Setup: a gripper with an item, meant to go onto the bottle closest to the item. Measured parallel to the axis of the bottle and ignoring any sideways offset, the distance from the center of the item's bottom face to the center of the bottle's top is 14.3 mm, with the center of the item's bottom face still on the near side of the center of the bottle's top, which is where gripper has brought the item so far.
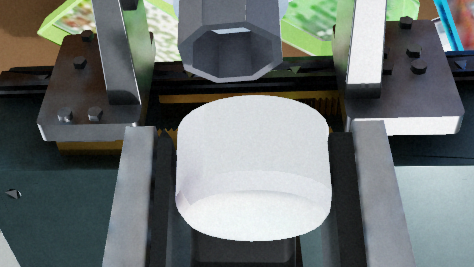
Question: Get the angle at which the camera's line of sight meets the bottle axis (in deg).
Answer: 55°
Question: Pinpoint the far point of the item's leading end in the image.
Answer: [251, 167]
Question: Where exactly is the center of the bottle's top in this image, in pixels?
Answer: [230, 54]
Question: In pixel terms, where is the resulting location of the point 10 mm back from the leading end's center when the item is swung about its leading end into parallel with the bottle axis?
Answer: [253, 198]
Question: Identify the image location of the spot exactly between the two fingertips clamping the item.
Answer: [253, 167]
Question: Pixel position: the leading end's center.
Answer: [251, 134]
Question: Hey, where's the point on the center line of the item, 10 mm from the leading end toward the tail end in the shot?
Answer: [253, 197]
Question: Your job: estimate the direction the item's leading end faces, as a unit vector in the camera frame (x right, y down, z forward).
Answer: [0.04, -0.87, 0.50]
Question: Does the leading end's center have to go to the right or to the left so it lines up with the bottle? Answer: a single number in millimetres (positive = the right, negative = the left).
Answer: -3.1
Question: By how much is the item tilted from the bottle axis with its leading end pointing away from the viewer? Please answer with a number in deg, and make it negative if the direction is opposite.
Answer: 1
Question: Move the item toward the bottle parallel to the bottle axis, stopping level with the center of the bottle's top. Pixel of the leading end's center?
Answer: [250, 55]
